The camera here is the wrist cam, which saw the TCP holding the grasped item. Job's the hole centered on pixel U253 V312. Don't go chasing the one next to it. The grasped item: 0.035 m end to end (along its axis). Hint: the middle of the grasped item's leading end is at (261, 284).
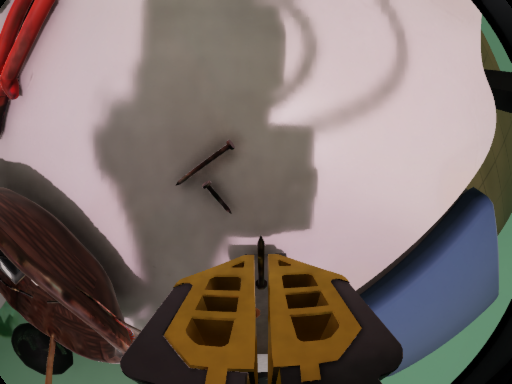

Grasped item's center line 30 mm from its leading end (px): (260, 244)
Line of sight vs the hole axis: 32.4°
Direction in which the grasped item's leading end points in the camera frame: [0.02, 0.84, 0.54]
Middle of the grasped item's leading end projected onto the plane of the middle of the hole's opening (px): (261, 307)
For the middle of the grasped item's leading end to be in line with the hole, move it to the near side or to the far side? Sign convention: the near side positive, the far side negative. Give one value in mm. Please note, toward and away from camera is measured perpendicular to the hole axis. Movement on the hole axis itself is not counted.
3
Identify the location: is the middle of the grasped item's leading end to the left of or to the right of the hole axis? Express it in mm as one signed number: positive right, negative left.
4
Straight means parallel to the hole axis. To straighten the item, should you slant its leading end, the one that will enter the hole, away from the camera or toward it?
toward
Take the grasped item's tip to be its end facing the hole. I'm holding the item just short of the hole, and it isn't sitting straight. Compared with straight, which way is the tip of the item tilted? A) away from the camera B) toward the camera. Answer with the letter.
A
